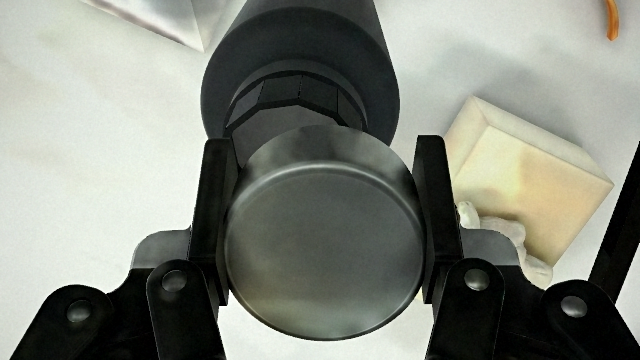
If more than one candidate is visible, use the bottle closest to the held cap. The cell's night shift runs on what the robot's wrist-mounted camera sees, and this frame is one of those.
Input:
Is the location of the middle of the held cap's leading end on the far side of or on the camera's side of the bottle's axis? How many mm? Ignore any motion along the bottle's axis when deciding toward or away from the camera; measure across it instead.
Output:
4.0 mm to the far side
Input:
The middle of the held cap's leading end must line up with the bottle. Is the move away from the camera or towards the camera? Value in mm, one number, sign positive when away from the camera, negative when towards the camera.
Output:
-4.0
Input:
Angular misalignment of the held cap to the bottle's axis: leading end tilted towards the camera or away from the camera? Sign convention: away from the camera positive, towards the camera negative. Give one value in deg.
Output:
+1
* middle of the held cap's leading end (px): (325, 212)
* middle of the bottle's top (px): (290, 171)
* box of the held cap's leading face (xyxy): [232, 124, 419, 291]
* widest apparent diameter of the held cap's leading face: 188 px
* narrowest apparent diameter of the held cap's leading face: 166 px
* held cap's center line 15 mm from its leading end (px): (323, 240)
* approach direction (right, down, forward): [0.02, -0.43, 0.90]
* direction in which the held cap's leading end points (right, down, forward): [0.04, -0.41, 0.91]
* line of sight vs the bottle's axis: 25°
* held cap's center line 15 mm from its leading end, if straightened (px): (324, 241)
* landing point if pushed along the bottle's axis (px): (325, 186)
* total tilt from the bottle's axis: 2°
